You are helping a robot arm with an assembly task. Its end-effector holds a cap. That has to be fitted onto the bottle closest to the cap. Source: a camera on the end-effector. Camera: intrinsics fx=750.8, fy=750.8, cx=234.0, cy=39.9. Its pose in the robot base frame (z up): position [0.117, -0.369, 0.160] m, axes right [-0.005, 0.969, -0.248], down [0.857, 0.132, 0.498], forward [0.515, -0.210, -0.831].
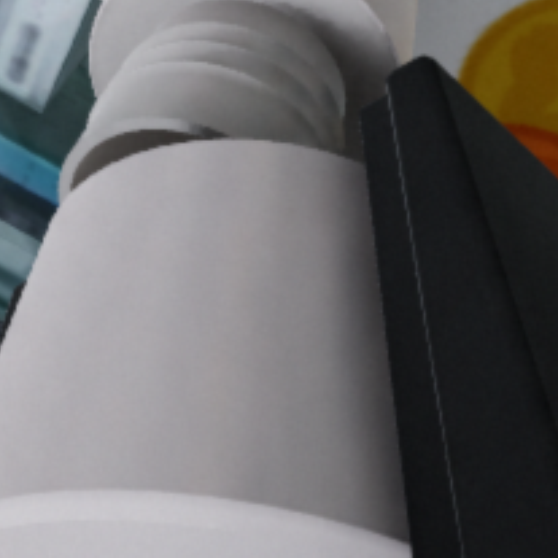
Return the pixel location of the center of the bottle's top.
[181, 226]
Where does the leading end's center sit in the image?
[258, 293]
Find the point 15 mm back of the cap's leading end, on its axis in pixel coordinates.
[239, 461]
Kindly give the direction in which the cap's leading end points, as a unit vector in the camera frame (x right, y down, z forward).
[0.12, -0.60, 0.79]
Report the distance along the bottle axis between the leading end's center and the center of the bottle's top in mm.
3.8 mm
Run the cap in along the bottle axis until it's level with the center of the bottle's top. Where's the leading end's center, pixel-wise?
[266, 263]
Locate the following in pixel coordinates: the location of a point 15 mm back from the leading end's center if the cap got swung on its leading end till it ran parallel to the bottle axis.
[214, 446]
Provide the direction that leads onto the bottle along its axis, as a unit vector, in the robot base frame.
[0.00, 0.00, -1.00]
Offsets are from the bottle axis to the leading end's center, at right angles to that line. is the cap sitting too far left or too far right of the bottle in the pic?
too far right
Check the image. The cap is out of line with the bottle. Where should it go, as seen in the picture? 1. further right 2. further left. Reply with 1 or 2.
2
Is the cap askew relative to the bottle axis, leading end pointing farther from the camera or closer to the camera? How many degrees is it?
4.1° closer
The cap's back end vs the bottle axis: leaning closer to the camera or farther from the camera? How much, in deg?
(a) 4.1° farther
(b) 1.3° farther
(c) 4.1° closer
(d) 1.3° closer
a
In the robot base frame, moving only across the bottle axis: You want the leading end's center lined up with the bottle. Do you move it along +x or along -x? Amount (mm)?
2.7 mm -x
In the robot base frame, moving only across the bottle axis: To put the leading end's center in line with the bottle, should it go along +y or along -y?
-y
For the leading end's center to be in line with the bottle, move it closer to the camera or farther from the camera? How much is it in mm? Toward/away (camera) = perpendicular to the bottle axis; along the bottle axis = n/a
0.5 mm closer
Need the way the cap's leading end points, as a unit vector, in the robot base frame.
[-0.11, -0.13, -0.99]
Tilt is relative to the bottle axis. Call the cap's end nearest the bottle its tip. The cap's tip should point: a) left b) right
b
